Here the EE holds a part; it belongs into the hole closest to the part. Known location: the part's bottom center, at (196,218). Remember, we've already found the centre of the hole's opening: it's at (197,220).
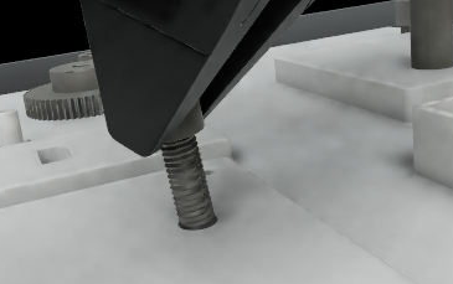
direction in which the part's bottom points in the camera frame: [0.22, 0.95, 0.25]
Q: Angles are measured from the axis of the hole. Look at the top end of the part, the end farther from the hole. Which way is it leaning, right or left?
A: Left
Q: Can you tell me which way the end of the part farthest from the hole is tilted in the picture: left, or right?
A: Left
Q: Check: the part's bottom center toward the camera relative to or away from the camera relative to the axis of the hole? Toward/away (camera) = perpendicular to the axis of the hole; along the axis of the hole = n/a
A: toward
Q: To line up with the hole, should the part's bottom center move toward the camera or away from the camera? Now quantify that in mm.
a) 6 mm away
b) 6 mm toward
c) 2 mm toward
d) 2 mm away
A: d
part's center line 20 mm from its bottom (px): (176,134)
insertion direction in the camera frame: [0.12, 0.96, 0.25]
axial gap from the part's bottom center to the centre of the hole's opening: 2 mm
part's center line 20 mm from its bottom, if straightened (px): (185,132)
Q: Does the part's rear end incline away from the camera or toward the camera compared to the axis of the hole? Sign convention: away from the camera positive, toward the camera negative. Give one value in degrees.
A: 0.6
